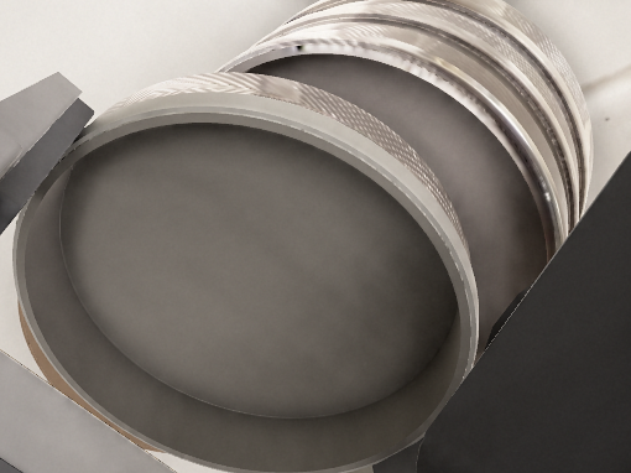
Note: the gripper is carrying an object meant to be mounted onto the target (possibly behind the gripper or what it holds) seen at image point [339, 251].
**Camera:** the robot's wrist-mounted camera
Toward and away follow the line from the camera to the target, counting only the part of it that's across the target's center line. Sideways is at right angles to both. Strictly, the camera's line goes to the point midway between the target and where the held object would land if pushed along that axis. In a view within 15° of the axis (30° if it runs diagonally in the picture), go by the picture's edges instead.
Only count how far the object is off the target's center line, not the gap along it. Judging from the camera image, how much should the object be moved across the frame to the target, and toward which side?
8.6 mm toward the right
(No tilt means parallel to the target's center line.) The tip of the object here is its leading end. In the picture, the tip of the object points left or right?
left
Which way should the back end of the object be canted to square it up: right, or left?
It should be canted left.
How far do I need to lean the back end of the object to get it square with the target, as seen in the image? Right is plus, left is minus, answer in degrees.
-13°
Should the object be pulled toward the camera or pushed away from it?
pulled
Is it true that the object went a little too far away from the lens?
Yes
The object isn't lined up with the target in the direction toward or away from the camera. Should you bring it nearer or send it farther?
Nearer
